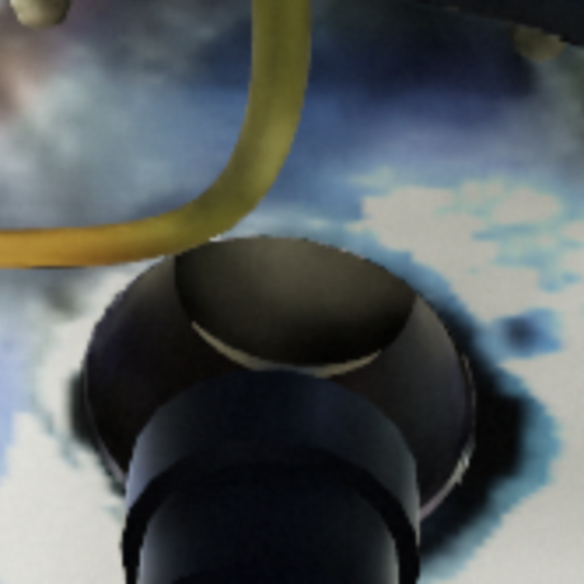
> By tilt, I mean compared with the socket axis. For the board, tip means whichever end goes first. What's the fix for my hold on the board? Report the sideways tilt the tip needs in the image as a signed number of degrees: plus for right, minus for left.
4°
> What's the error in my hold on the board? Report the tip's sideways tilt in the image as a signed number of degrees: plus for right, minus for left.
-4°
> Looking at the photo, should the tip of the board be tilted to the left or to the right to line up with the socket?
To the right.
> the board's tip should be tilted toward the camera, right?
no
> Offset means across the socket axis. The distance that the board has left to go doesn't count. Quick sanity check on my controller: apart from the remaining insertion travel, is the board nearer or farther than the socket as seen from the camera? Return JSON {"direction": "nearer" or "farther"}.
{"direction": "nearer"}
